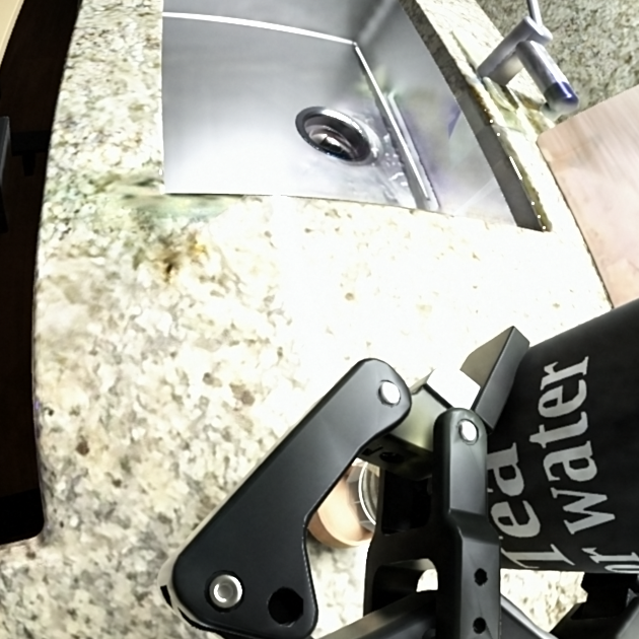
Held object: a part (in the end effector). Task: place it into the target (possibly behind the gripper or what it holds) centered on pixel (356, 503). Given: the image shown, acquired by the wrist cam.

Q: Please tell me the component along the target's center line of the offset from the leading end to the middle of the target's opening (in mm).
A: 30

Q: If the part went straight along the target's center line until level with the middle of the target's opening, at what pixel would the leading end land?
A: [357, 502]

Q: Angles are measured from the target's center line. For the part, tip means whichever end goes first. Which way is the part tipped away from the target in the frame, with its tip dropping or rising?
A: rising

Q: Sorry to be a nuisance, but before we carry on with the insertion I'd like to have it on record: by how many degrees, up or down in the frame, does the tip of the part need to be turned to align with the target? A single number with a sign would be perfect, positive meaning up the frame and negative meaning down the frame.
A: -4.3°

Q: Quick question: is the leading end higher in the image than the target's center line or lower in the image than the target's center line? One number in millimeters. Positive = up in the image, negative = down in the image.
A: 0

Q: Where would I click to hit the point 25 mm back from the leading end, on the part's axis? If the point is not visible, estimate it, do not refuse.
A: [408, 487]

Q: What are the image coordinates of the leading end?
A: [383, 492]
